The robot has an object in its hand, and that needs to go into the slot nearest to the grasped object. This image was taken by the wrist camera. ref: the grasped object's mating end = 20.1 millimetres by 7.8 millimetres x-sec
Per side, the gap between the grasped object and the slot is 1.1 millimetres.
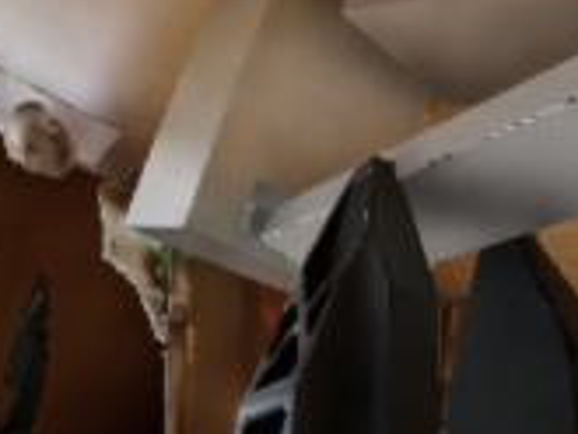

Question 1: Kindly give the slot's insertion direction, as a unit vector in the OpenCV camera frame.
[-0.68, 0.08, 0.73]

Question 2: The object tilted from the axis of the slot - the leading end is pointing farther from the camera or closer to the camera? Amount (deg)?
farther, 2.9°

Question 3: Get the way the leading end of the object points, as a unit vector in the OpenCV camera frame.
[-0.63, 0.28, 0.72]

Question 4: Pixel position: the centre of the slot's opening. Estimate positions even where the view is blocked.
(294, 223)

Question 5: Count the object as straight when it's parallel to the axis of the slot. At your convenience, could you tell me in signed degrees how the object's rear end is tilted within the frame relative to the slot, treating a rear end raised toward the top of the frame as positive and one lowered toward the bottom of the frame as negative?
+11.2°

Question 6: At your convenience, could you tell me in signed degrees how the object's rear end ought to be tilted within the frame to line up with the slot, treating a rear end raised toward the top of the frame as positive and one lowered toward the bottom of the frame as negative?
-11.2°

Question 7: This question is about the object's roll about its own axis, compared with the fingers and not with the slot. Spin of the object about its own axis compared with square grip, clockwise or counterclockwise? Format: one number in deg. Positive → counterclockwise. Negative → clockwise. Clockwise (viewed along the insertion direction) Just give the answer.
-13.8

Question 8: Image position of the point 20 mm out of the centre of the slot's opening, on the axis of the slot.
(350, 223)

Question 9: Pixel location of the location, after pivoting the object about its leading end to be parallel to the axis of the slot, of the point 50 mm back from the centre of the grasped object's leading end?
(478, 256)

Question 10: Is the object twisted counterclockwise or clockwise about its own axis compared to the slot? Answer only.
clockwise

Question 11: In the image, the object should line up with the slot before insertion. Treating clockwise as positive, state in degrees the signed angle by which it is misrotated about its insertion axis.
+11.3°

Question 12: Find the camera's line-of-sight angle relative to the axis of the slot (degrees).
30.0°

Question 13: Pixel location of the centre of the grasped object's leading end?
(307, 249)

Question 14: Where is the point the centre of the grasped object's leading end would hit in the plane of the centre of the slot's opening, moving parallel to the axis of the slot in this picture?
(302, 249)

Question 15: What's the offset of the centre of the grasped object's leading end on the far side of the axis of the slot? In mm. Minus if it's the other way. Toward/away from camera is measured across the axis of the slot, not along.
+2

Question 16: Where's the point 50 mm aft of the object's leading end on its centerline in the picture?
(462, 192)

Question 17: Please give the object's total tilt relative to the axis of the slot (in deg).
11.5°
